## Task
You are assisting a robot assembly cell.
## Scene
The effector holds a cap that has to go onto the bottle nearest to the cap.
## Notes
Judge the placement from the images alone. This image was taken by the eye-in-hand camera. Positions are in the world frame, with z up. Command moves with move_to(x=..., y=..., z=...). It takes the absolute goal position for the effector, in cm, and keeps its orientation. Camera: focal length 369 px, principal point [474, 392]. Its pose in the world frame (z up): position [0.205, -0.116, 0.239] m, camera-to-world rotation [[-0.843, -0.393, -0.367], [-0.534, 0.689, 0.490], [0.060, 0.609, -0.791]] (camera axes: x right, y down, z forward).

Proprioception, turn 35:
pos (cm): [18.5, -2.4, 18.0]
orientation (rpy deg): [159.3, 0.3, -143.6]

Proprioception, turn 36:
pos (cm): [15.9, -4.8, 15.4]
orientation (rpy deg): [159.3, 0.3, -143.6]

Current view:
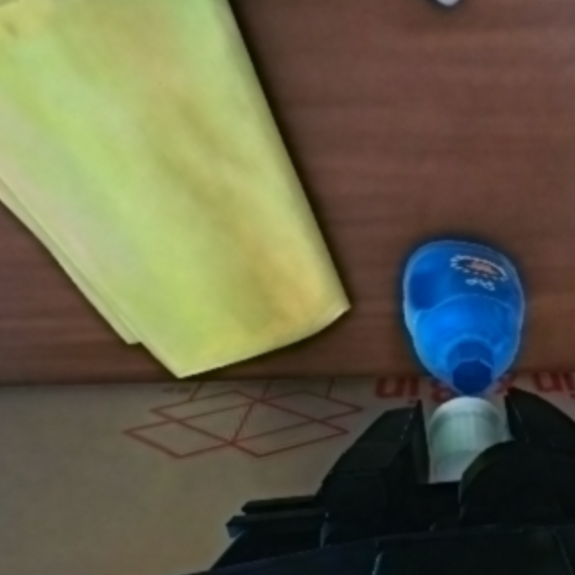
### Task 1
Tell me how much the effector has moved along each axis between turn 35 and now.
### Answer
[-2.6, -2.4, -2.6]
